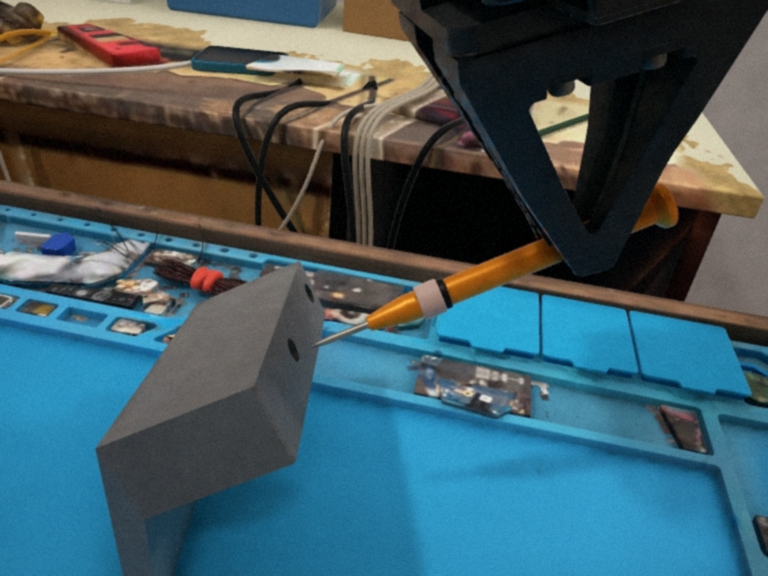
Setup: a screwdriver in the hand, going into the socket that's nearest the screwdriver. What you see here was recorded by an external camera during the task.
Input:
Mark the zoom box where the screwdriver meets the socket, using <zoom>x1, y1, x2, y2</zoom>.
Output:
<zoom>250, 280, 420, 450</zoom>
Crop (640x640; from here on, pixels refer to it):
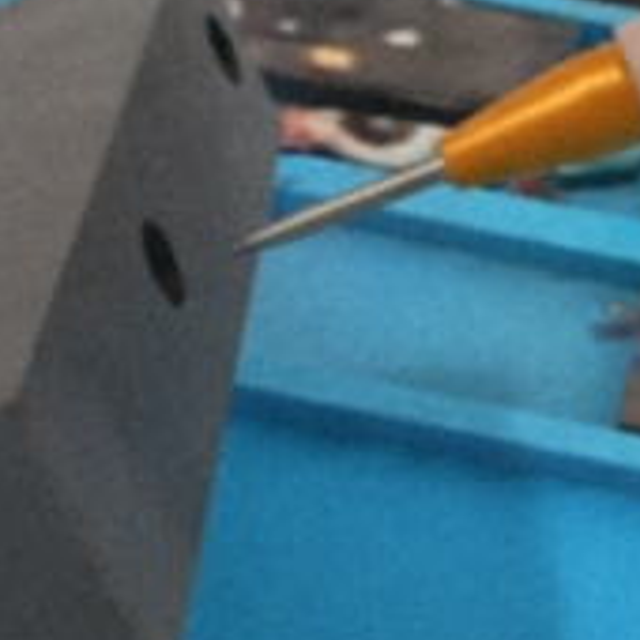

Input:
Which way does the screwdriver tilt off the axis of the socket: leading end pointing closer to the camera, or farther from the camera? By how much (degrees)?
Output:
6° closer

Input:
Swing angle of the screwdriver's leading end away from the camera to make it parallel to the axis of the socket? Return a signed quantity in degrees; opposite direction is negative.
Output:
6

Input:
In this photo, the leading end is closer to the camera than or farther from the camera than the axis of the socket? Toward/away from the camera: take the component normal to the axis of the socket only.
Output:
farther

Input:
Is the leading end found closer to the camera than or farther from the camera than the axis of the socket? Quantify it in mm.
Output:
3.2 mm farther
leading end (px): (233, 251)
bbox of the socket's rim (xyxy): [141, 219, 184, 308]
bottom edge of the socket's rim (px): (180, 308)
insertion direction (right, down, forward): [-0.92, 0.37, 0.13]
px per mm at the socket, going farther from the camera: 3.8
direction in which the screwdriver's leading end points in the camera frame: [-0.93, 0.38, 0.04]
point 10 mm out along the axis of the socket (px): (280, 217)
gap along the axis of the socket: 4.7 mm
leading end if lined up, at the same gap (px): (218, 242)
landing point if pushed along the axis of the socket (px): (179, 273)
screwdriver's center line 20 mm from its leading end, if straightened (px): (467, 159)
